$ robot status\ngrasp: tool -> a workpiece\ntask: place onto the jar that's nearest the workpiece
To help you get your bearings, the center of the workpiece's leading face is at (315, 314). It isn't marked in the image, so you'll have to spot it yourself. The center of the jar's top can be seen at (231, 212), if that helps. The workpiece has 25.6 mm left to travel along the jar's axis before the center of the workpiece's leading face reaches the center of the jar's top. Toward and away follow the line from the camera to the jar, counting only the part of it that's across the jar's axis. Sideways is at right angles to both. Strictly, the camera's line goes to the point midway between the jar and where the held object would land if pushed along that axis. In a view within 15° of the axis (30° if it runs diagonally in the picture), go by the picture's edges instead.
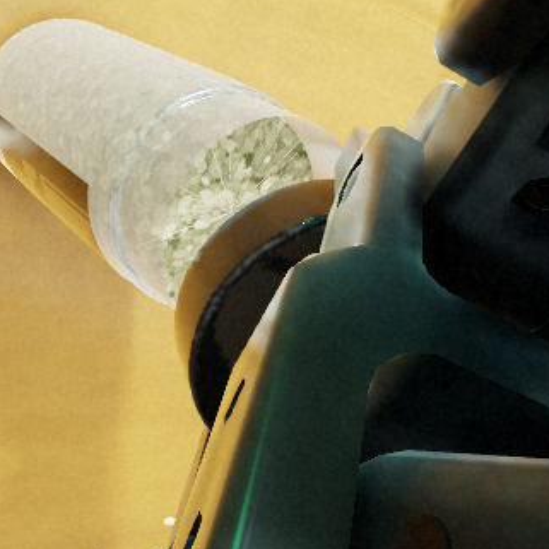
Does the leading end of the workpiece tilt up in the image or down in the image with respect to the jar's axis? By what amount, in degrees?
up, 12 deg
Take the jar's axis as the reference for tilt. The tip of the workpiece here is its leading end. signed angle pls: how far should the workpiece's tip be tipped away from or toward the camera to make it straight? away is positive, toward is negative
-14°
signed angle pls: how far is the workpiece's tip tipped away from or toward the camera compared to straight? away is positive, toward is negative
+14°
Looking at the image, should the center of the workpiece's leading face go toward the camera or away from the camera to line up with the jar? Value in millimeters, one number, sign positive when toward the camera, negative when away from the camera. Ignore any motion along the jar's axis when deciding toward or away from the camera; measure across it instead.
+5.1
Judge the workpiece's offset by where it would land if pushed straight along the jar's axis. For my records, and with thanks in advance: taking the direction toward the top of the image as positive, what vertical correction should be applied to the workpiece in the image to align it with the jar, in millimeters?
+6.4 mm
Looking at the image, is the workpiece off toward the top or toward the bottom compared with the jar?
It's off toward the bottom of the image.
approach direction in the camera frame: [-0.62, -0.45, 0.64]
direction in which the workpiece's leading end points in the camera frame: [-0.34, -0.52, 0.78]
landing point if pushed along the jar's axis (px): (230, 254)
